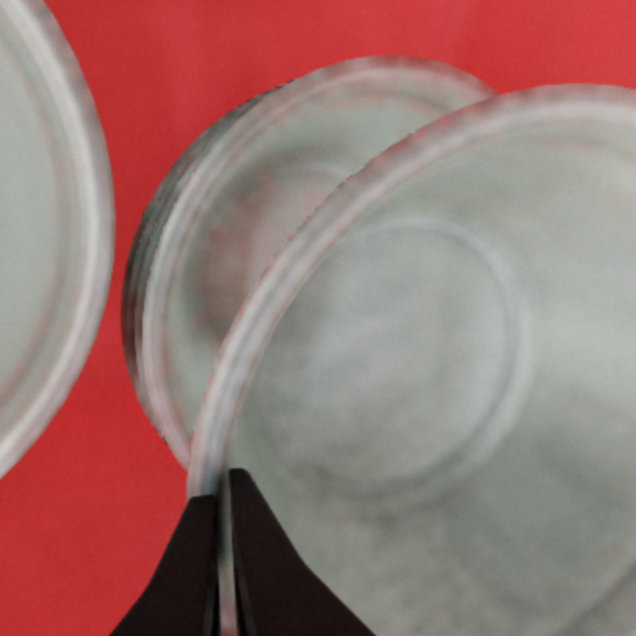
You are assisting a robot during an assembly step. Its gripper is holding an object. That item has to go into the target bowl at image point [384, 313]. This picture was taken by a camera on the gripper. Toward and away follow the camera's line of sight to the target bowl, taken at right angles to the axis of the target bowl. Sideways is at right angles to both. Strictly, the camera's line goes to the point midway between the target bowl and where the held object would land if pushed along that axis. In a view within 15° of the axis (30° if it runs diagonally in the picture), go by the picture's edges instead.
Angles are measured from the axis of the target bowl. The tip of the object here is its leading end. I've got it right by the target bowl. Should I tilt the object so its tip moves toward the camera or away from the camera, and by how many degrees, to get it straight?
Tip toward the camera, 5°
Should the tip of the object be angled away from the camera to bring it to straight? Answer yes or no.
no
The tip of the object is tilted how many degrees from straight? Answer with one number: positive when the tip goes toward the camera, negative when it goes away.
-5°
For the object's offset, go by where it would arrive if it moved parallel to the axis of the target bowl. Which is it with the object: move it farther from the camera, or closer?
Move it closer to the camera, 5.5 mm.
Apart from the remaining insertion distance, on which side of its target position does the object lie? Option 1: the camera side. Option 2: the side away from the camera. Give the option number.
2
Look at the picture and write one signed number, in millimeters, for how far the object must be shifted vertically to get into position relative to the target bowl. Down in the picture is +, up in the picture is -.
-11.0 mm
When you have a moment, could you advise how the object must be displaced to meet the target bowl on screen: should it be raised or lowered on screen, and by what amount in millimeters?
Raised, 11.0 mm
